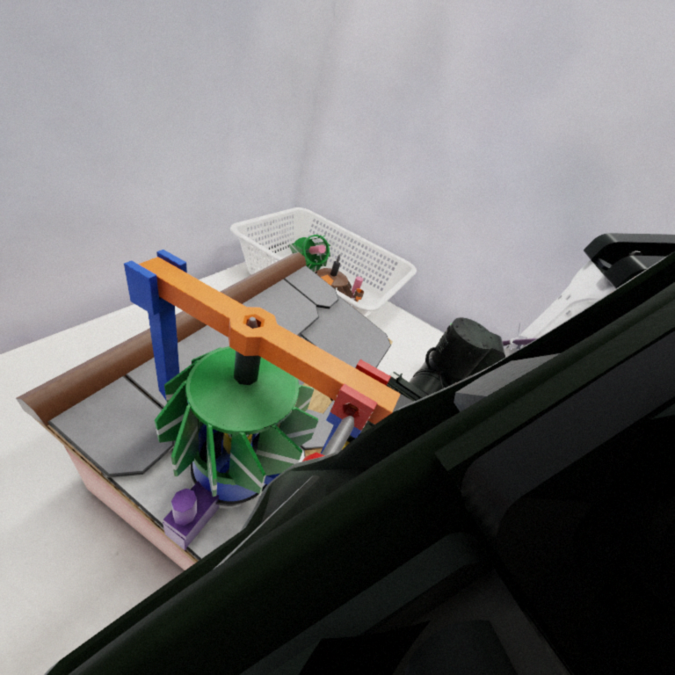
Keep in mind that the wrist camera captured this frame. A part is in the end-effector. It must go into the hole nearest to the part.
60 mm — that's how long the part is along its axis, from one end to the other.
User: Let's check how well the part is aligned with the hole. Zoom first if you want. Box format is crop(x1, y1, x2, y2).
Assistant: crop(300, 380, 400, 480)
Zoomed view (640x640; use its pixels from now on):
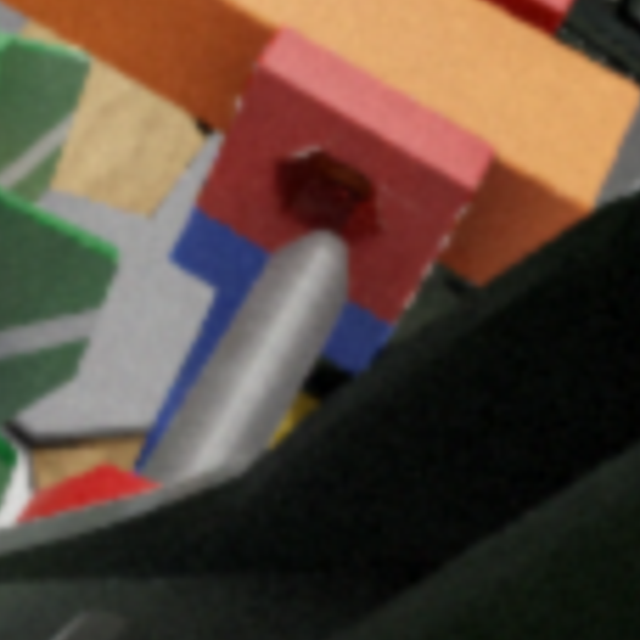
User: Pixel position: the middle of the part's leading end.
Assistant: [326, 248]
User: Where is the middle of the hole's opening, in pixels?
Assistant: [326, 198]
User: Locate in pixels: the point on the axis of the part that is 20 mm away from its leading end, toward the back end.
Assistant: [221, 432]
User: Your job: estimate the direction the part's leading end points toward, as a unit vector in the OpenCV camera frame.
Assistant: [0.36, -0.36, 0.86]
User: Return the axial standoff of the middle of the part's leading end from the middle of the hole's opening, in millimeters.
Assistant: 6 mm
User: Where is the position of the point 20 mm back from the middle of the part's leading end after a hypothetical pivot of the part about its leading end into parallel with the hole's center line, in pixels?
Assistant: [200, 467]
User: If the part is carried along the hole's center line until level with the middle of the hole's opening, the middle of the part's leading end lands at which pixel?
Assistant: [361, 188]
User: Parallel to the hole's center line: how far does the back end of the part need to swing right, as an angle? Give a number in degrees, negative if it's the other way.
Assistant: 0
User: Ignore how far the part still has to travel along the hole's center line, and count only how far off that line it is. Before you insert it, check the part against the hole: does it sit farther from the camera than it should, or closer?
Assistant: Closer
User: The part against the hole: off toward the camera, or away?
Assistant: toward the camera
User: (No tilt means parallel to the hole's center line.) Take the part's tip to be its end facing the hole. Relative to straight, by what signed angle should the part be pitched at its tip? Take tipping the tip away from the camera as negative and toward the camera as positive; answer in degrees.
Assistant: +11°
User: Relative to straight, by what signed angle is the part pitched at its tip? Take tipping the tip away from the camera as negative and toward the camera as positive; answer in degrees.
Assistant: -11°
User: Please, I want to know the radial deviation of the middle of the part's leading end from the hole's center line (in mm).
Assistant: 4 mm
